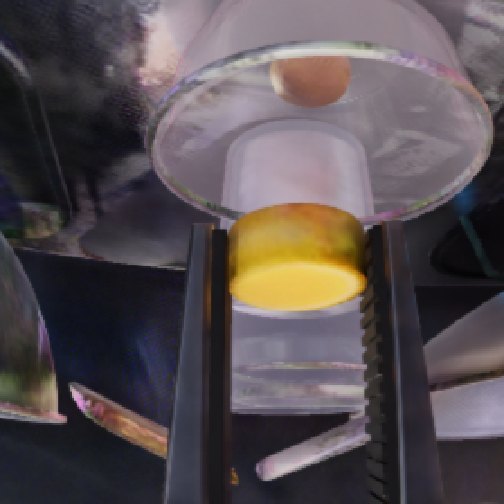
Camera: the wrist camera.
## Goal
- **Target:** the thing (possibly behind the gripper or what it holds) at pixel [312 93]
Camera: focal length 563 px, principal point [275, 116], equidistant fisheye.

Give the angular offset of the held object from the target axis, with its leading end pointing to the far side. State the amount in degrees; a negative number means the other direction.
5
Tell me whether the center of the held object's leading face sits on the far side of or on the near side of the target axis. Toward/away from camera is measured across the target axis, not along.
near side
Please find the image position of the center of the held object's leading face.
[296, 234]
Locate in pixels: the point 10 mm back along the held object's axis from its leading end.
[296, 273]
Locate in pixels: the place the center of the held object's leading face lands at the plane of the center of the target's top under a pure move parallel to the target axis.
[295, 78]
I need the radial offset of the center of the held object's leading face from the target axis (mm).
8.7 mm
